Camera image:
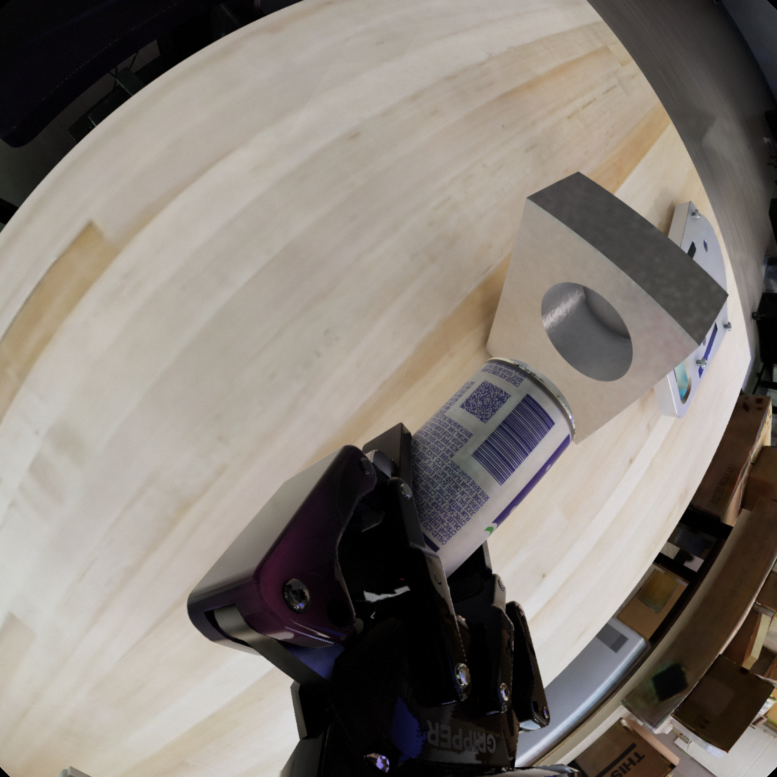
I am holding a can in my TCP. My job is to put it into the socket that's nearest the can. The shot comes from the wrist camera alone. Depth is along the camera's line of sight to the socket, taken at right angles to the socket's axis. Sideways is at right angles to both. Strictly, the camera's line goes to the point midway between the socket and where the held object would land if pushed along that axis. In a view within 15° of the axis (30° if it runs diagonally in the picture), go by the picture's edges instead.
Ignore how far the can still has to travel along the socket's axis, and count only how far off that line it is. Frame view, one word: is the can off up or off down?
down

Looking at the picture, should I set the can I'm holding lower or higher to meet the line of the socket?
higher

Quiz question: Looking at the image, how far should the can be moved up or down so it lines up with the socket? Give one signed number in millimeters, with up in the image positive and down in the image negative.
+5 mm

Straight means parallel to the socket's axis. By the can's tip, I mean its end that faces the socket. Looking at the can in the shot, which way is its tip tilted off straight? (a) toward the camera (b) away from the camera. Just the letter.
a

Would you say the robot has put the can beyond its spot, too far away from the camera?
Yes

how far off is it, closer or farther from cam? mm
farther, 11 mm

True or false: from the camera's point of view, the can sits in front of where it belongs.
False

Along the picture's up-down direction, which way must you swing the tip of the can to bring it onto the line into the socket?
Downward

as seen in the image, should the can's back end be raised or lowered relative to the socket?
it should be raised.
